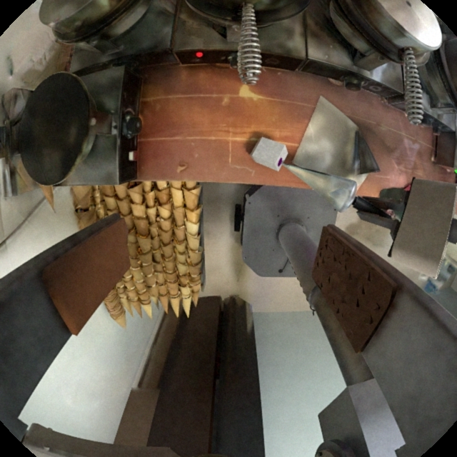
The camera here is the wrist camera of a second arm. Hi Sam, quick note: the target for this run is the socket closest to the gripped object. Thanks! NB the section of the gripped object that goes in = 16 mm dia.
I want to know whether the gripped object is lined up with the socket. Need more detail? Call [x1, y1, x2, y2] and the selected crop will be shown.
[230, 110, 330, 210]
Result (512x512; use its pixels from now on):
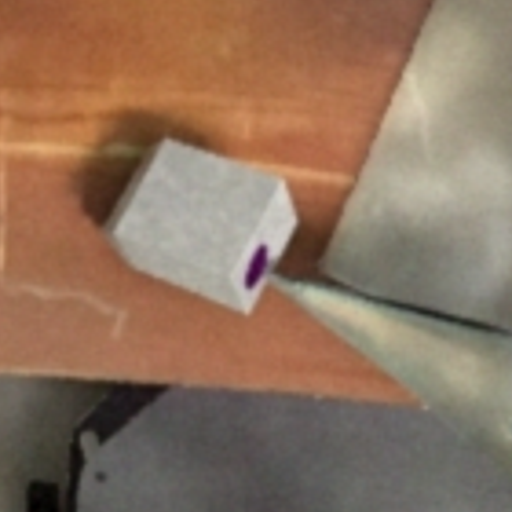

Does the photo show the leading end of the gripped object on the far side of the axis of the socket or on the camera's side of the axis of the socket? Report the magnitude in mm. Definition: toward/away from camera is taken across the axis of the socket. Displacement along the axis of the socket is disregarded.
Can't tell exactly from this view: probably between 6 mm to the camera's side and 12 mm to the far side. A closer look or another angle would help.

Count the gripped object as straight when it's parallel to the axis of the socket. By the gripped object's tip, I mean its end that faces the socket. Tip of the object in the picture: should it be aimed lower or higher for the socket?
lower

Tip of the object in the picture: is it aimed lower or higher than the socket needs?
higher

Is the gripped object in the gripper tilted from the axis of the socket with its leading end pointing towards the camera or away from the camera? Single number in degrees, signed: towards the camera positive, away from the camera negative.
+5

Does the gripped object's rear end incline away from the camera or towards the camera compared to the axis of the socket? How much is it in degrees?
Away, 5°

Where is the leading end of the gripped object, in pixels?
(266, 275)

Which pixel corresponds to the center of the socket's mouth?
(256, 267)

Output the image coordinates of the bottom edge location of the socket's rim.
(248, 287)

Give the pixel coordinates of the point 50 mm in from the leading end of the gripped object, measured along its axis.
(384, 330)

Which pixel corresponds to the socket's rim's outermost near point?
(249, 264)

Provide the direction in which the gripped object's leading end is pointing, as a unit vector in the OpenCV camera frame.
[-0.82, -0.48, 0.32]

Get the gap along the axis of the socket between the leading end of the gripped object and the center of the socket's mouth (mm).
4 mm

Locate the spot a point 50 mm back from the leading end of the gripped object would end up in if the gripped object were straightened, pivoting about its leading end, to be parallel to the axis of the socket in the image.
(384, 325)

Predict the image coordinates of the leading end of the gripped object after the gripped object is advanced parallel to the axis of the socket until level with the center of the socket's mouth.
(256, 271)
